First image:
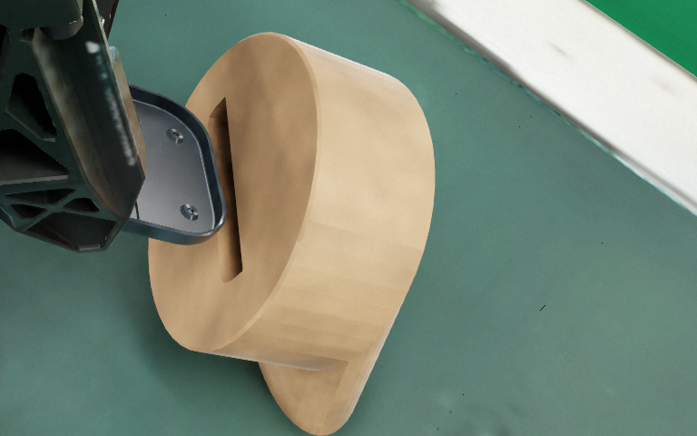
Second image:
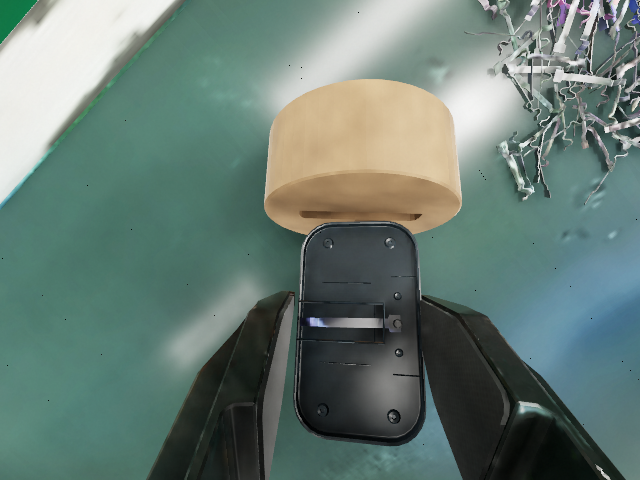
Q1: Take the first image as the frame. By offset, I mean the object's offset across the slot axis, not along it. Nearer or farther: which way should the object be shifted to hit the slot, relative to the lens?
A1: Farther
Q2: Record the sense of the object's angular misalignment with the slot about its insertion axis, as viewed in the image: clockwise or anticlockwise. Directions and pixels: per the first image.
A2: anticlockwise
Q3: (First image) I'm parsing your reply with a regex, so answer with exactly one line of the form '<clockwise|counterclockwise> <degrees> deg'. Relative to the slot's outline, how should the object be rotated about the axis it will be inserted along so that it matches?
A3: clockwise 10 deg
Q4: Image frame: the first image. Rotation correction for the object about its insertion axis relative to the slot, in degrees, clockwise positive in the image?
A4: +10
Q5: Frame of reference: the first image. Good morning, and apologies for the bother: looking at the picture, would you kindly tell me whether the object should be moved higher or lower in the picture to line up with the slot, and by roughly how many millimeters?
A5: Lower, by 1.4 mm
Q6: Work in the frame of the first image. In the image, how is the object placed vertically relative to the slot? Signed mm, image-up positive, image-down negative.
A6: +1.4 mm
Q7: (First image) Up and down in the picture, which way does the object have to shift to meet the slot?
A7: Down
